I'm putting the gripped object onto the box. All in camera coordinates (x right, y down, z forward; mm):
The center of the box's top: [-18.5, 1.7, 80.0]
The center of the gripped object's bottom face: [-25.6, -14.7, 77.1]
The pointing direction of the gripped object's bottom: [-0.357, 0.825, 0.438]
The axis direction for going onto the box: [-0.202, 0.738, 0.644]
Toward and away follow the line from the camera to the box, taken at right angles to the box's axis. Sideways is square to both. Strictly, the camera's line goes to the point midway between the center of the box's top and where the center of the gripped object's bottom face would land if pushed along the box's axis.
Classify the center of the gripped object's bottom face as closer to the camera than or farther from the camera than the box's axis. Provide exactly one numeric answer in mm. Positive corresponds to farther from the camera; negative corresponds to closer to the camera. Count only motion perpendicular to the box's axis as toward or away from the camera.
10.3
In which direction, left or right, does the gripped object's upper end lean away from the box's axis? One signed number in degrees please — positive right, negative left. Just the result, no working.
12
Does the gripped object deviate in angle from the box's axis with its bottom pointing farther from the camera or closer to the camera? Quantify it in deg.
closer, 10°
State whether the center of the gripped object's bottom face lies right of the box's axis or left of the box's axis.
left
